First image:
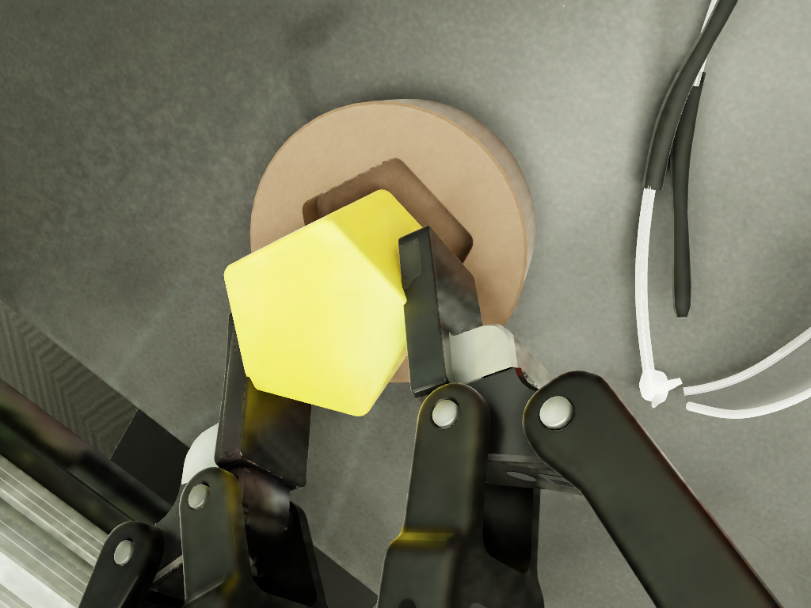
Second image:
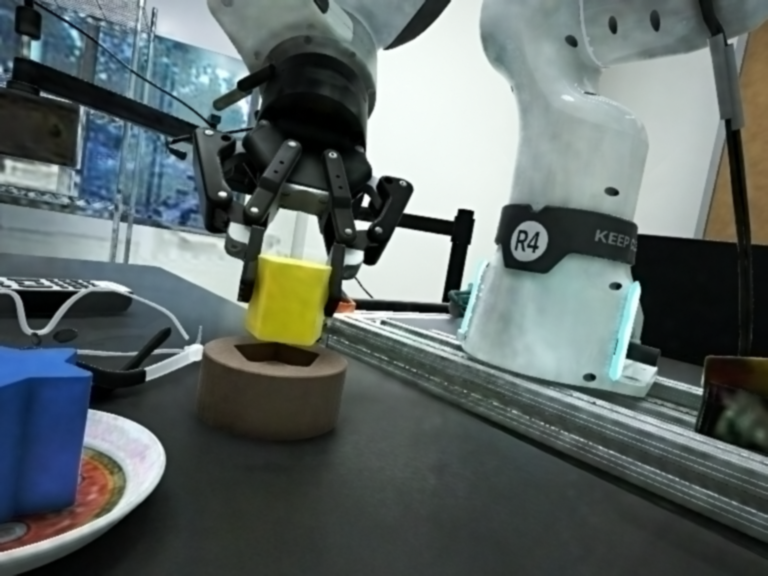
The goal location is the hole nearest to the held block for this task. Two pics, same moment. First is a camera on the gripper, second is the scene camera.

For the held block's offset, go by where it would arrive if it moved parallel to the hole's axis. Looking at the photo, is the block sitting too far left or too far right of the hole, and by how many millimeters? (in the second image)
Too far right, 1.4 mm
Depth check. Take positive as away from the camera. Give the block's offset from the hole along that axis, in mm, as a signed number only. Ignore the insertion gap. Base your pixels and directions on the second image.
+3.6
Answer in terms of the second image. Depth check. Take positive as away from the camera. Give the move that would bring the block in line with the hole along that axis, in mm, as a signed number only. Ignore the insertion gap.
-3.6
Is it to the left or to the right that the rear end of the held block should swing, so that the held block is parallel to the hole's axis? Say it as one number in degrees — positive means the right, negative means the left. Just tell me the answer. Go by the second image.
-1
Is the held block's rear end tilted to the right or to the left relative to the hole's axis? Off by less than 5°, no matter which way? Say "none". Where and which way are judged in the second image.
none
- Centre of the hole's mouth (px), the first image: (382, 250)
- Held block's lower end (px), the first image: (372, 273)
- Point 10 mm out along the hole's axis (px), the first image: (371, 258)
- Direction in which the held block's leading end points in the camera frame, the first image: [0.25, -0.29, 0.92]
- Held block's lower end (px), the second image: (283, 335)
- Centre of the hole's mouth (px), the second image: (278, 353)
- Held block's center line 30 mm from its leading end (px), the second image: (293, 279)
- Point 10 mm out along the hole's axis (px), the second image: (281, 334)
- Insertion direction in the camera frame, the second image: [-0.17, 0.98, 0.09]
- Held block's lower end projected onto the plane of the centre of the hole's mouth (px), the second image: (281, 351)
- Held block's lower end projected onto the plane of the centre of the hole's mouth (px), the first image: (382, 264)
